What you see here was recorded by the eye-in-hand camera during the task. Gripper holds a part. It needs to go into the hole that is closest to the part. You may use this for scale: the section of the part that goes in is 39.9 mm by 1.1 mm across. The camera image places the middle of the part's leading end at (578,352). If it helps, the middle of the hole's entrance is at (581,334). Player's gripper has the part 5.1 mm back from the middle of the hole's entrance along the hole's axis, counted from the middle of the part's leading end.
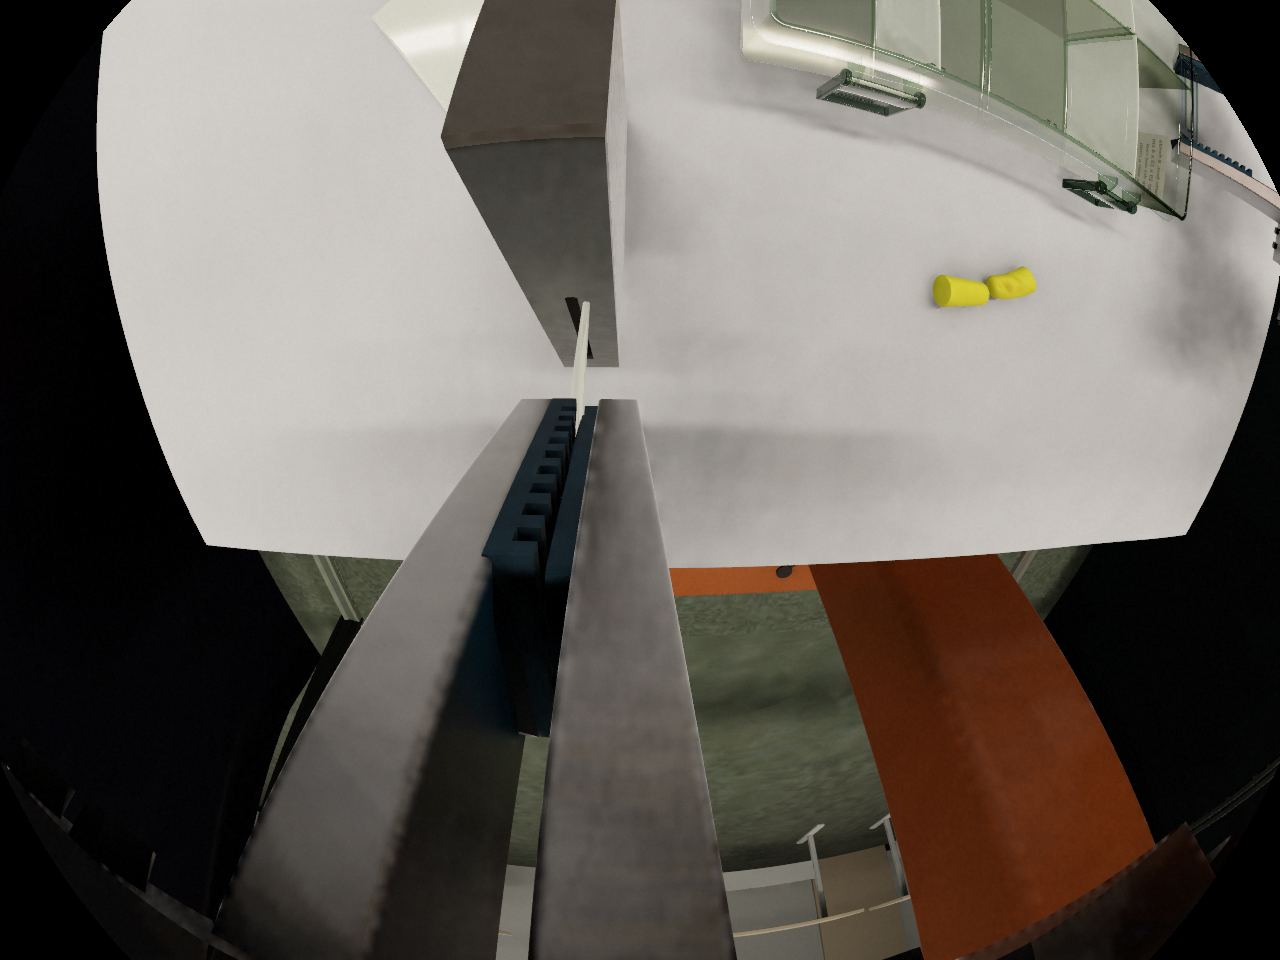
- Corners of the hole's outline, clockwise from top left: (564,297), (576,297), (593,359), (585,359)
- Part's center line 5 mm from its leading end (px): (576,377)
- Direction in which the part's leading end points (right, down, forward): [0.01, -0.99, 0.15]
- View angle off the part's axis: 66°
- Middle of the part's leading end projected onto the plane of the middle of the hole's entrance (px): (579,327)
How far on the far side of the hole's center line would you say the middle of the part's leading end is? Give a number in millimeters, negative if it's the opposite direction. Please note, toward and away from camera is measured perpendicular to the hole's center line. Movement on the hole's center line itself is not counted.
-4.4
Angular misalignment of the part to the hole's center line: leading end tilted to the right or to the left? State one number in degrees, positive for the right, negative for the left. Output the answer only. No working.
1
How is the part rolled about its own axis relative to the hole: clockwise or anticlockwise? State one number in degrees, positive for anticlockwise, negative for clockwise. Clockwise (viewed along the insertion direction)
-9
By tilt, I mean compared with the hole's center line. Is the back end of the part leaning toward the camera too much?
Yes
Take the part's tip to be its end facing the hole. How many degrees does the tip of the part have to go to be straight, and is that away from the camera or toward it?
9°, toward the camera
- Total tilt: 9°
